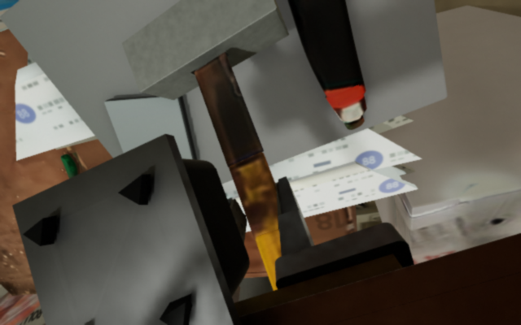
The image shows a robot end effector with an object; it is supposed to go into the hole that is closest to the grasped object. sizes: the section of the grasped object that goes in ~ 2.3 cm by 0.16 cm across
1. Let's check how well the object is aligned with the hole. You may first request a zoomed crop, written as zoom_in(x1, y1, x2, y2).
zoom_in(60, 0, 280, 220)
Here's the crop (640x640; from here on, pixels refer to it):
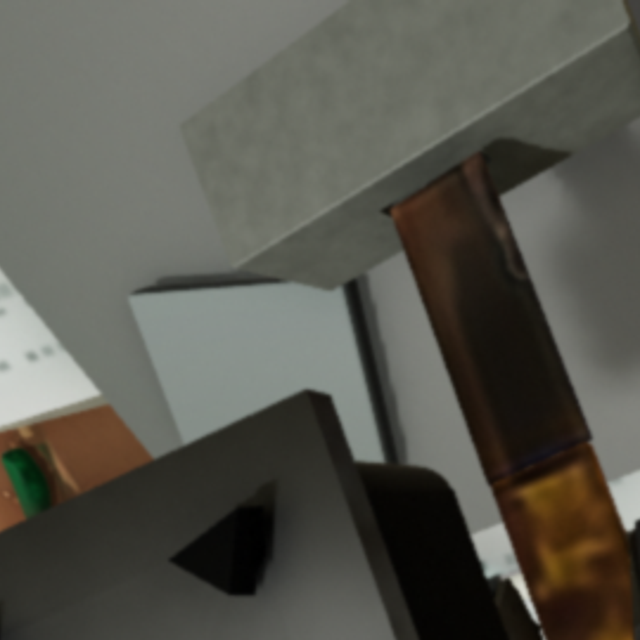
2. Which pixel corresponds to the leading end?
[434, 181]
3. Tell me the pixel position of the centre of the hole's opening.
[435, 186]
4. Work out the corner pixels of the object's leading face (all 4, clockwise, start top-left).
[389, 208], [477, 150], [481, 154], [394, 211]
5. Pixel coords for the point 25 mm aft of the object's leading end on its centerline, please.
[474, 289]
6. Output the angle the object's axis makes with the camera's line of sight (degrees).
56°
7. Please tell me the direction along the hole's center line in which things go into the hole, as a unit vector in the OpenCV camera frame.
[-0.36, -0.93, 0.03]
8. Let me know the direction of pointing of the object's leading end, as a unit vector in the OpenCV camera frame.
[-0.35, -0.92, 0.16]
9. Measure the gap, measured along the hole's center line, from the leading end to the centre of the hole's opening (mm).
5.7 mm
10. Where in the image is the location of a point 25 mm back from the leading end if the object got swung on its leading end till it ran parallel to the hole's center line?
[477, 294]
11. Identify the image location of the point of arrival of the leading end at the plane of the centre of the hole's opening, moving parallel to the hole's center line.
[424, 156]
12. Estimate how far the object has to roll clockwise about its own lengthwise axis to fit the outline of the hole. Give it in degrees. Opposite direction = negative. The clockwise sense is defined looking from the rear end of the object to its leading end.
1
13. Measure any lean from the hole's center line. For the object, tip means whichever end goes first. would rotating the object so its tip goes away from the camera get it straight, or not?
no
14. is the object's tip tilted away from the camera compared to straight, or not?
yes
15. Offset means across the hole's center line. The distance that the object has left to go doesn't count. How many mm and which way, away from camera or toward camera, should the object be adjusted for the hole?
13.1 mm away from the camera.
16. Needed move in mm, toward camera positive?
-13.1 mm
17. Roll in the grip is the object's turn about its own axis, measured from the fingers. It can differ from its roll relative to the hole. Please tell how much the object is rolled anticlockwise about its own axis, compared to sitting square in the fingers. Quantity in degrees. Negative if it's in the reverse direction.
9
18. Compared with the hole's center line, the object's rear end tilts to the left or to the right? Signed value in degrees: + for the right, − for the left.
0
